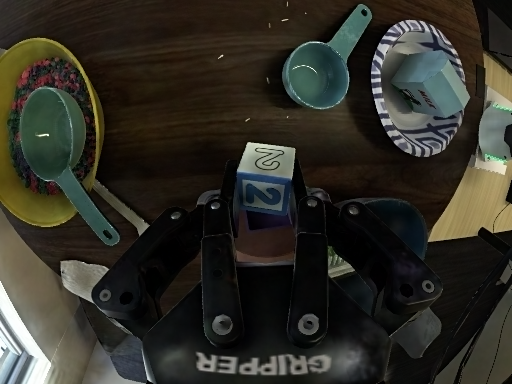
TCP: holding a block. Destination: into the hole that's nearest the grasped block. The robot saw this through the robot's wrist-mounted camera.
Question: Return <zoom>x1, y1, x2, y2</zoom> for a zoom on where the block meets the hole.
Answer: <zoom>200, 160, 320, 280</zoom>
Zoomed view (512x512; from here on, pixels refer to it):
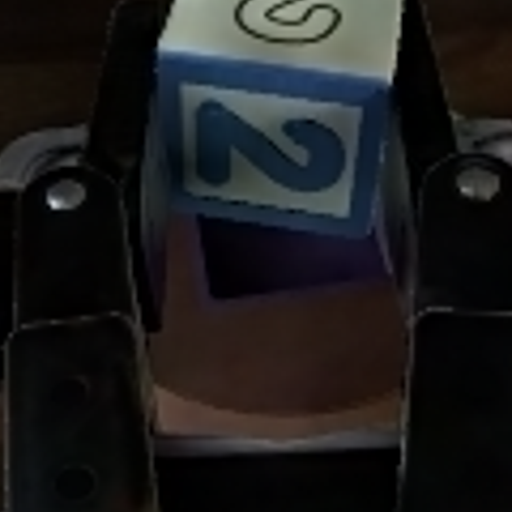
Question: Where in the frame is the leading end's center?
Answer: [280, 151]
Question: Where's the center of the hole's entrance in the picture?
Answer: [291, 213]
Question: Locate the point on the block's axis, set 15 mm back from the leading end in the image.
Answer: [285, 78]
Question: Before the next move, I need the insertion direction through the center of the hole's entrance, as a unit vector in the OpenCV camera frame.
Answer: [0.06, 0.73, 0.68]
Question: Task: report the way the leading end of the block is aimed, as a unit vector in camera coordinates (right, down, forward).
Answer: [-0.01, 0.71, 0.70]
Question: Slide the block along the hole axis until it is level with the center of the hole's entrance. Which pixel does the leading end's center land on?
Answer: [284, 237]
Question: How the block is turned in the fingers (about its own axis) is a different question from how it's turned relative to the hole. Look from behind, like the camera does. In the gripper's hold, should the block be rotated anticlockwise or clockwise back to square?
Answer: It should be rotated anticlockwise by 10 degrees.
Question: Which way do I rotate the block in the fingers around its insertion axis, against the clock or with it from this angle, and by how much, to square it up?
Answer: Against the clock, 10°
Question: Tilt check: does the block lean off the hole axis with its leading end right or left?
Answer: Left
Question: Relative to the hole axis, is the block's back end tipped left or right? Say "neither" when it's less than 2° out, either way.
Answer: Right
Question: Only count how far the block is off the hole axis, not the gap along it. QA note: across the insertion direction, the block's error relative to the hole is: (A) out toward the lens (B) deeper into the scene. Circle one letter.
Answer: A
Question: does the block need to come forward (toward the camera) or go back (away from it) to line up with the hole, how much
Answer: back, 6 mm
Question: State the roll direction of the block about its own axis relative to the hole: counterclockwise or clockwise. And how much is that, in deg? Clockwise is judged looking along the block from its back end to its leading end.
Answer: 19° clockwise
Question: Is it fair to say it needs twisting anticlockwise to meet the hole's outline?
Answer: Yes
